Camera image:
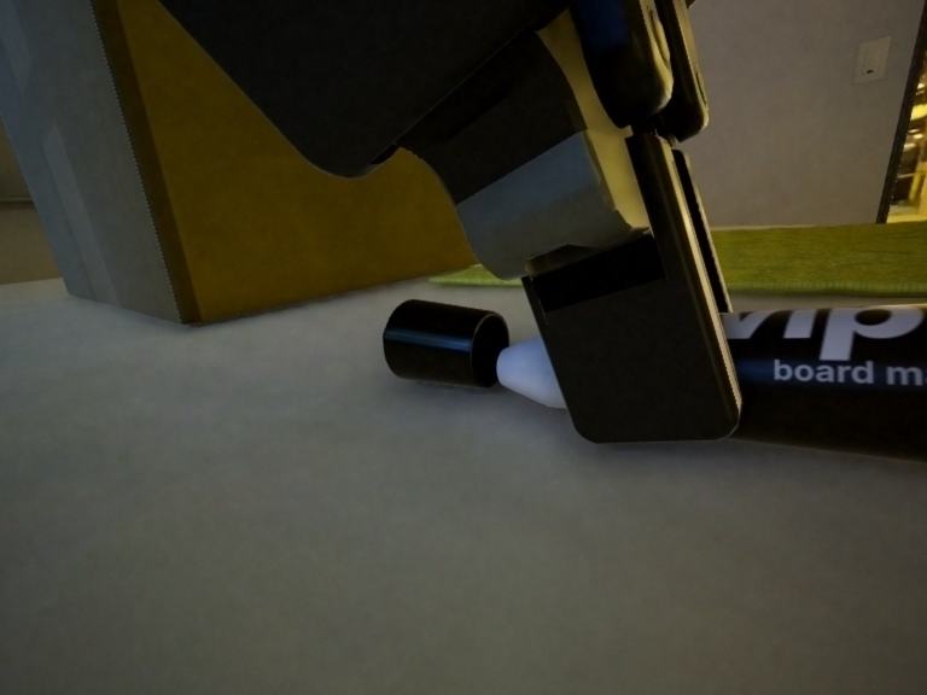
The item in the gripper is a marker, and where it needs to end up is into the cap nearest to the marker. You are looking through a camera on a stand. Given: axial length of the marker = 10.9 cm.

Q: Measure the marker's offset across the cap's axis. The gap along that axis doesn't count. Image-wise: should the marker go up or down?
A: Up
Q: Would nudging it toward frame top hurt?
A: No
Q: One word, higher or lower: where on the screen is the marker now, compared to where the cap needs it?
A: lower
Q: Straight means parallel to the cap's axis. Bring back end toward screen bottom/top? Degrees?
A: Toward screen bottom, 6°
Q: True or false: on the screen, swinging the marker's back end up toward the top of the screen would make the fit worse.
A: True
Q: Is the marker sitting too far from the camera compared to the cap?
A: Yes
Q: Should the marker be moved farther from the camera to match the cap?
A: No
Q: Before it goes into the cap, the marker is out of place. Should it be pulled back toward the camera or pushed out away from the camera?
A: Pulled back
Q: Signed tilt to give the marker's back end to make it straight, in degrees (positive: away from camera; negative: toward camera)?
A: +4°
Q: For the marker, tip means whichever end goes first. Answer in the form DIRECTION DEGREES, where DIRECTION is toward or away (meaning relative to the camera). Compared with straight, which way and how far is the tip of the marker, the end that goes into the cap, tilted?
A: away 4
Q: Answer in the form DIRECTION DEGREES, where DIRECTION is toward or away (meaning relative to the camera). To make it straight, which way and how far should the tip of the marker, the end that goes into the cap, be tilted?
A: toward 4
